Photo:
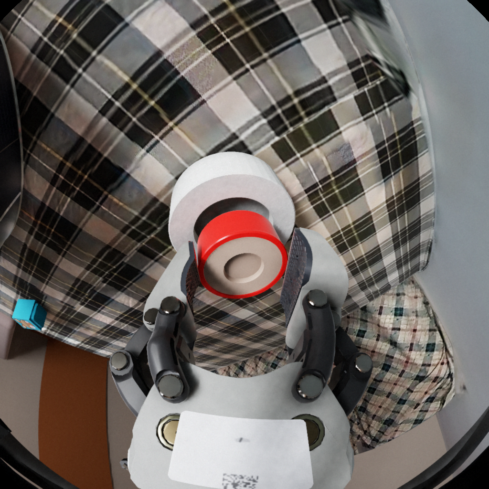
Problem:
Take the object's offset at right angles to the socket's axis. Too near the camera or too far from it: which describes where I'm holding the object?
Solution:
Too far from it.

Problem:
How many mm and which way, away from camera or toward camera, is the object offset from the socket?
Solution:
5.9 mm away from the camera.

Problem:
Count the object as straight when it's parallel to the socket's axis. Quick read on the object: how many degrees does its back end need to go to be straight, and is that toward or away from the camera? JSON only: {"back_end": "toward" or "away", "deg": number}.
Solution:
{"back_end": "away", "deg": 7}

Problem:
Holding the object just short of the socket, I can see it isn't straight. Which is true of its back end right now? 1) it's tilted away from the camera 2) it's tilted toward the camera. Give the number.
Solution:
2
